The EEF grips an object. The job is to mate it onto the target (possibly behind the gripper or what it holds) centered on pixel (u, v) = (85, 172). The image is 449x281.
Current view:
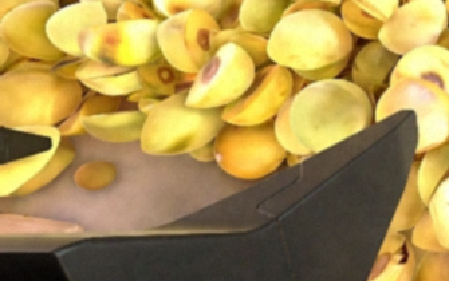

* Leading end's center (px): (25, 160)
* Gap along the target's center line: 56 mm
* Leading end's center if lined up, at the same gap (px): (19, 158)
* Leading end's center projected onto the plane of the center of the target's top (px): (91, 173)
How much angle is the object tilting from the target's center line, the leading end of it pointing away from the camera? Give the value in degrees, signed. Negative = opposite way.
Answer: -14
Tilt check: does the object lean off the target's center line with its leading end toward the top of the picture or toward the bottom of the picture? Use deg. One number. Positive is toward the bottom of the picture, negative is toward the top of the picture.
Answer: +1
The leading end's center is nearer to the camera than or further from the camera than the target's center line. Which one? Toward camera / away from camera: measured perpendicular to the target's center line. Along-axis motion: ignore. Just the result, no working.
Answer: Nearer
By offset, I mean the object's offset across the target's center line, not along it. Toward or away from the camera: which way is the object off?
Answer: Toward the camera
